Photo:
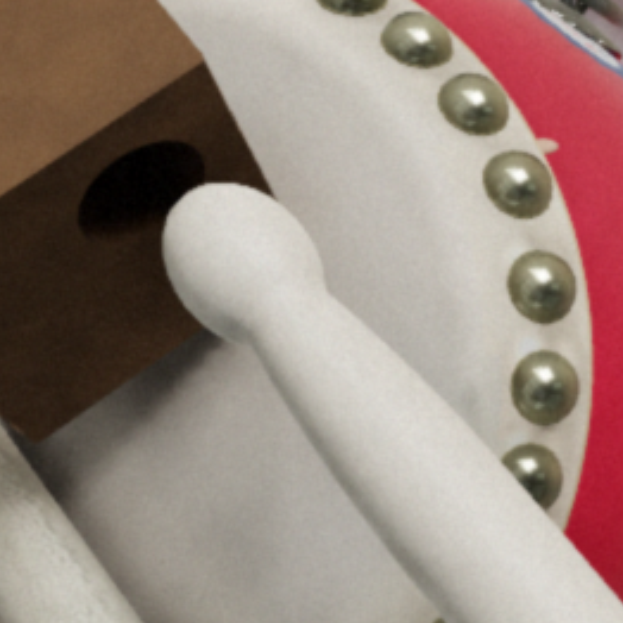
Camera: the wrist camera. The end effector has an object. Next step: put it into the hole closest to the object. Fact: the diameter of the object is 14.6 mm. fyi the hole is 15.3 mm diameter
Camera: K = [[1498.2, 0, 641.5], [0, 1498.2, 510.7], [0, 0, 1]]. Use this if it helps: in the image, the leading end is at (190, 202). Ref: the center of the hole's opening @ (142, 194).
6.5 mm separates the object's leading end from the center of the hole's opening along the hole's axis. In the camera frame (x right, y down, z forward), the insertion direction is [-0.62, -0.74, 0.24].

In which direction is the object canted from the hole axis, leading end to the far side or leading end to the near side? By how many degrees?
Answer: 0°
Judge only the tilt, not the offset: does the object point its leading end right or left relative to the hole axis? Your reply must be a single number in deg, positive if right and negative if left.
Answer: -1
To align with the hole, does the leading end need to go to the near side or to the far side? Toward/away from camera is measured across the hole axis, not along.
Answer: far side
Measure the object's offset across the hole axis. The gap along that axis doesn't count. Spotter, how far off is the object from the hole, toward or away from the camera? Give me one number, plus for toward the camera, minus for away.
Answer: +3.5 mm
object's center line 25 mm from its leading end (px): (330, 369)
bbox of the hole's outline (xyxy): [78, 140, 204, 246]
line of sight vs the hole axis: 56°
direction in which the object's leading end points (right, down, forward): [-0.64, -0.73, 0.24]
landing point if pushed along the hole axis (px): (157, 160)
